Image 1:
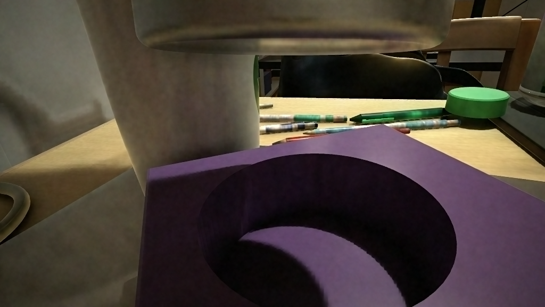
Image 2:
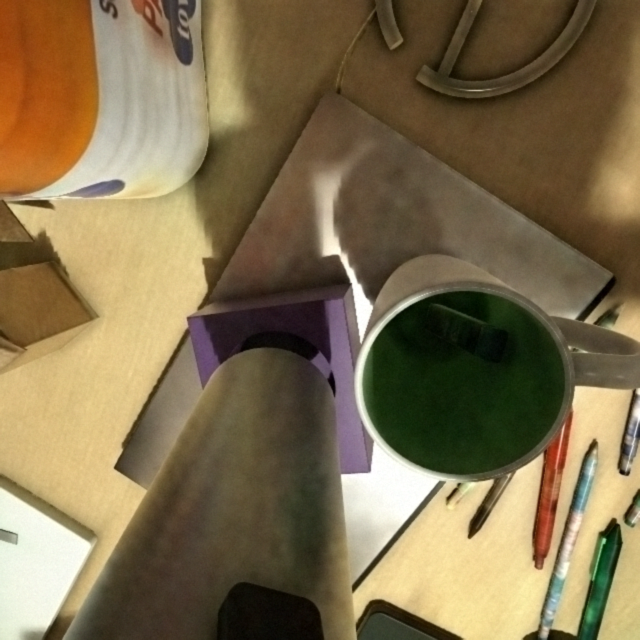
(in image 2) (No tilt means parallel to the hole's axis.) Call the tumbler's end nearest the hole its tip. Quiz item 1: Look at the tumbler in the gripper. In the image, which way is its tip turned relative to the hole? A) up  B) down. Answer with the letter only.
A
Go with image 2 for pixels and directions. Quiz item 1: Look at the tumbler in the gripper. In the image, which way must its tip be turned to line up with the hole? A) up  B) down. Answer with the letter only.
B
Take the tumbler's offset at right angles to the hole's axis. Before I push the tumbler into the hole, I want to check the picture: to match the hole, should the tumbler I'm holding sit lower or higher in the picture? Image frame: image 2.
lower
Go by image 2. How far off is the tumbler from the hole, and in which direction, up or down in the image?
7.0 mm up
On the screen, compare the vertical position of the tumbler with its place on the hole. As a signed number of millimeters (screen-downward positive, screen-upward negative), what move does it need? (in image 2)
+7.0 mm
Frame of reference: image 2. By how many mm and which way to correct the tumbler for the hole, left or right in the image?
7.1 mm left
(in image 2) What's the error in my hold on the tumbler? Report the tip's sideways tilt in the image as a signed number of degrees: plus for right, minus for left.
-9°
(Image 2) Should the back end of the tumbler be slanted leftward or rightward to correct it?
It should be slanted leftward.
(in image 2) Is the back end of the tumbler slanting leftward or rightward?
It slants rightward.
